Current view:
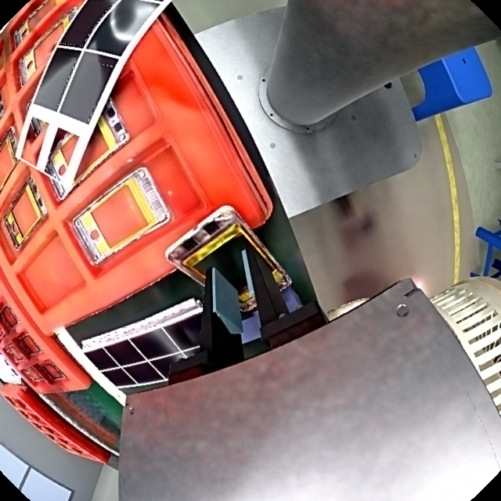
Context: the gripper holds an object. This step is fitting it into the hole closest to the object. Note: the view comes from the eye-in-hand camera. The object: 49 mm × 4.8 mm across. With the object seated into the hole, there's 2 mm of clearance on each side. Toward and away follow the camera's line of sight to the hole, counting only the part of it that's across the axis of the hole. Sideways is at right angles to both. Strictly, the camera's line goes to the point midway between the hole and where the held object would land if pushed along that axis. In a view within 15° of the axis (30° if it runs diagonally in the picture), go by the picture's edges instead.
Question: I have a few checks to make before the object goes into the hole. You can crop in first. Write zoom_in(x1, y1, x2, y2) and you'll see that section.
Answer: zoom_in(130, 140, 370, 380)
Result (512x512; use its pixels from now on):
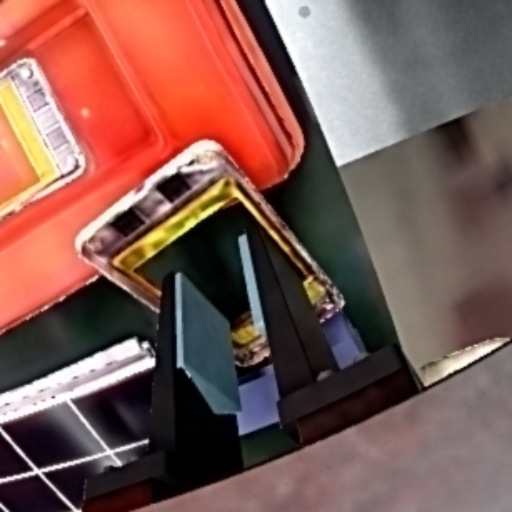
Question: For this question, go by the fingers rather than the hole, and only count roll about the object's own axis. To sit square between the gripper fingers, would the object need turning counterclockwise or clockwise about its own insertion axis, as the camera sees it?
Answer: Clockwise
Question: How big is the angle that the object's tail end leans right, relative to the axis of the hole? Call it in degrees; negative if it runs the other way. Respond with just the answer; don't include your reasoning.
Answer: -6
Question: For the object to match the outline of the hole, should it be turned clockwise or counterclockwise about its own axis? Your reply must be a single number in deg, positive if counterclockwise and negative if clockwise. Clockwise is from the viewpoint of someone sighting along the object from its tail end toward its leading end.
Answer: -7
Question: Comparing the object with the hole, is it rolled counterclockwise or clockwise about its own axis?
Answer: counterclockwise
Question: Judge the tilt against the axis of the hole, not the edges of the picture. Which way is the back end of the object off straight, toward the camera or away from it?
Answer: Toward the camera, by 2°.
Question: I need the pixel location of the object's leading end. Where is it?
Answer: [293, 334]
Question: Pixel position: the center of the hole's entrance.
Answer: [255, 361]
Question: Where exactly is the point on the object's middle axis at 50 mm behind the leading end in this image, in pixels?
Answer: [227, 275]
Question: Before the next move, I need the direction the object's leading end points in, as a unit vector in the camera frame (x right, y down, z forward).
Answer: [0.48, 0.52, 0.70]
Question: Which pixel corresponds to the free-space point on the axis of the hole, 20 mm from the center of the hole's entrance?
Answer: [234, 339]
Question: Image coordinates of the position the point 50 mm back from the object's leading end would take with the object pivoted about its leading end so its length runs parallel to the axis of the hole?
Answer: [237, 260]
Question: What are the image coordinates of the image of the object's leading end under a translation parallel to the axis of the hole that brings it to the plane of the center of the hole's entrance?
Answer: [302, 345]
